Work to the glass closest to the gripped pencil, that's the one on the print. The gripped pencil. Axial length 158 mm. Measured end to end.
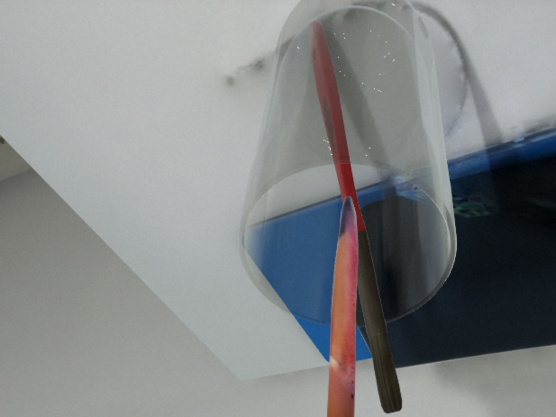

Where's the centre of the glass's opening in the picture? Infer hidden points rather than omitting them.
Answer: [346, 260]
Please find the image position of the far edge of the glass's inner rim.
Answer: [344, 325]
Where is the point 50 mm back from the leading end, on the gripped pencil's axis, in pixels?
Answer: [343, 318]
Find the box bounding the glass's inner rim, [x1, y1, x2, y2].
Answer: [244, 164, 448, 325]
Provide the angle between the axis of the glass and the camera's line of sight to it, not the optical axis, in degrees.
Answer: 44°
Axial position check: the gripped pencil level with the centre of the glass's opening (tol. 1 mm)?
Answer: Yes
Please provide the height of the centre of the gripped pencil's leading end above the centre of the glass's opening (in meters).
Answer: 0.0003 m
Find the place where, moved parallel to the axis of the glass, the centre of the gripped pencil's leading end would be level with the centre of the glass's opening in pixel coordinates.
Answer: [348, 197]
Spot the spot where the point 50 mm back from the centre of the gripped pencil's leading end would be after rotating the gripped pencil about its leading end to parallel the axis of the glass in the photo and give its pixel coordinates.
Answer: [344, 315]
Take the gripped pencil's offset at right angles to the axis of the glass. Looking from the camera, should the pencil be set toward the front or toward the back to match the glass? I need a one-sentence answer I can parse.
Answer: It should be set toward the back.
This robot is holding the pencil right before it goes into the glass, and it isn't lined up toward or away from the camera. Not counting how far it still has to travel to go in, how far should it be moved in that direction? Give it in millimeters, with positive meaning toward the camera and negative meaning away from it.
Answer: -27.7 mm
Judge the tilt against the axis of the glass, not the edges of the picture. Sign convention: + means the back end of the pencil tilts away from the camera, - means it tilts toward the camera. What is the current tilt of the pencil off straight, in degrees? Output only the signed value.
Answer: +2
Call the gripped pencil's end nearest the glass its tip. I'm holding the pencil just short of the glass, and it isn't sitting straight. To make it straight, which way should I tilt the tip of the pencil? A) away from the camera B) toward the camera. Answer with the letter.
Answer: A
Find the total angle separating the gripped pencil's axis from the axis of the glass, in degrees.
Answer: 2°
